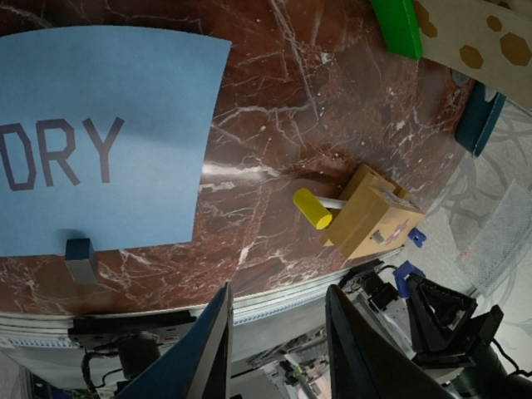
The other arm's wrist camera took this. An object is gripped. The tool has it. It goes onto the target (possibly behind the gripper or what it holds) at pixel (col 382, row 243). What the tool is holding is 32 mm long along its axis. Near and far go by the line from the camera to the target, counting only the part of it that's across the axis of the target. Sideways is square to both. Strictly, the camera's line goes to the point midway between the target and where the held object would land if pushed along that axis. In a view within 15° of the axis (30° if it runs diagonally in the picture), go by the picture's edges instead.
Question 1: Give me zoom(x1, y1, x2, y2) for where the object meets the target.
zoom(340, 210, 440, 310)
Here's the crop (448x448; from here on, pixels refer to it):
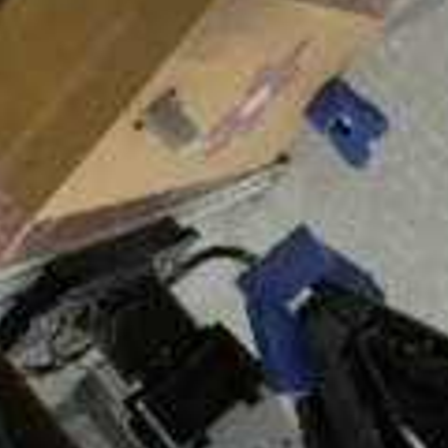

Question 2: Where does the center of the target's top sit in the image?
[191, 147]

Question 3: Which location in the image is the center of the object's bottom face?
[267, 251]

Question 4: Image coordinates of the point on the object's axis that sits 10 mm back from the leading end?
[292, 284]

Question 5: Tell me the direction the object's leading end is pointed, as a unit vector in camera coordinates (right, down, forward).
[-0.46, -0.71, 0.53]

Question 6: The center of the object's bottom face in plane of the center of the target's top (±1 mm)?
No

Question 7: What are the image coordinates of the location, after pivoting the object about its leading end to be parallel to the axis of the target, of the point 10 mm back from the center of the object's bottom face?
[295, 282]

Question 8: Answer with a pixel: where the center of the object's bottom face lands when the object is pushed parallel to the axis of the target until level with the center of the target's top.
[180, 155]

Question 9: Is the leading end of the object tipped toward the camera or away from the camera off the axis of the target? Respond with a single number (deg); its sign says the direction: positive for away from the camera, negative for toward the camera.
-7

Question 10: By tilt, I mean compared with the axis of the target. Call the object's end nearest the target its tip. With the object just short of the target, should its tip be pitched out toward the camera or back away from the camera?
Back away from the camera

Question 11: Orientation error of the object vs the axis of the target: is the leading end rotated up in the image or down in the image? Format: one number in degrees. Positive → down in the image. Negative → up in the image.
-5

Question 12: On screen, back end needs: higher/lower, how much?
Higher, 5°

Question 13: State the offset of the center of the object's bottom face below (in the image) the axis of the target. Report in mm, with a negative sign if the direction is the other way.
3.2

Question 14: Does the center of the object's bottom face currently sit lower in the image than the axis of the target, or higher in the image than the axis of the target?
Lower

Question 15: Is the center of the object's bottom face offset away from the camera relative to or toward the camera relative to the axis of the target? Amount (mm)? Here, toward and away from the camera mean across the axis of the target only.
Hard to tell from this view: somewhere between 5.0 mm toward and 13.0 mm away. A closer look or another angle would help.

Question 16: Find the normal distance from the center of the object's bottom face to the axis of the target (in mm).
3.8
